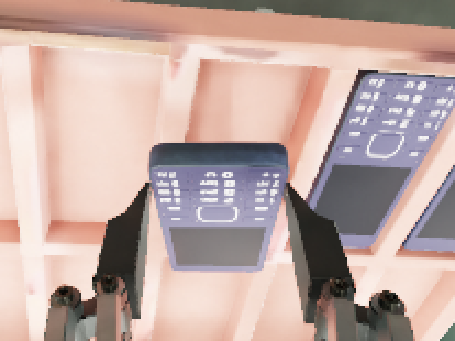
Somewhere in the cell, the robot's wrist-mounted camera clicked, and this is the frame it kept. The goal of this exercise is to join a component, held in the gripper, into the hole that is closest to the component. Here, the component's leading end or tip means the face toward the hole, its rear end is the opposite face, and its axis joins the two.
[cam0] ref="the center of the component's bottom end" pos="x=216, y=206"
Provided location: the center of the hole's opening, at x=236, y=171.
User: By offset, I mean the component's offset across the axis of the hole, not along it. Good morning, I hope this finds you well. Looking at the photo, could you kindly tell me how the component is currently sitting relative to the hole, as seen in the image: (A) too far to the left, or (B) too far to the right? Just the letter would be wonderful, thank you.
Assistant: A
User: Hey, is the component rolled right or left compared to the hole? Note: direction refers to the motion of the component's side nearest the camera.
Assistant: left
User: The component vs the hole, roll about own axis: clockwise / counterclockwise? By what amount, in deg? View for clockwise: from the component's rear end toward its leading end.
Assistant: counterclockwise, 11 deg
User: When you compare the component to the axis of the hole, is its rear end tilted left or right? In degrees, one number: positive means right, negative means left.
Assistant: -8
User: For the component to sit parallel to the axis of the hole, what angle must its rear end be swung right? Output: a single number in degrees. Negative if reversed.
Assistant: 8
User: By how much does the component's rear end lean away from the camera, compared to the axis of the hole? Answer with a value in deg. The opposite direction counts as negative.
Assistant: 17
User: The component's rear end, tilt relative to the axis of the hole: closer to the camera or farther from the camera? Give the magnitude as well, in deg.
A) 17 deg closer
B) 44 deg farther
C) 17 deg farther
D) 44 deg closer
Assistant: C
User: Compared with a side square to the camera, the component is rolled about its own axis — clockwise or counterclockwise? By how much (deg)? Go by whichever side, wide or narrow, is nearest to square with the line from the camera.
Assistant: clockwise, 1 deg
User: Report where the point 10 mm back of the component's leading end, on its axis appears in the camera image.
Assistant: x=217, y=225
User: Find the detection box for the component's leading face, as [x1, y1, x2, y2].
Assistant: [153, 138, 283, 250]
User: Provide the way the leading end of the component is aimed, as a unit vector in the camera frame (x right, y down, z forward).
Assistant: [0.03, -0.85, 0.53]
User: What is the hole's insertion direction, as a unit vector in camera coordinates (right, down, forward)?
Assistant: [-0.04, -0.64, 0.77]
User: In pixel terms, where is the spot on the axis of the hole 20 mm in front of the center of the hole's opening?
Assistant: x=242, y=198
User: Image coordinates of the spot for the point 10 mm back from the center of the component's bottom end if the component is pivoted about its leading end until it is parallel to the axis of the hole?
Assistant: x=219, y=222
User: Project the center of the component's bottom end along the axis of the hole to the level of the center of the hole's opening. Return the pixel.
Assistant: x=211, y=172
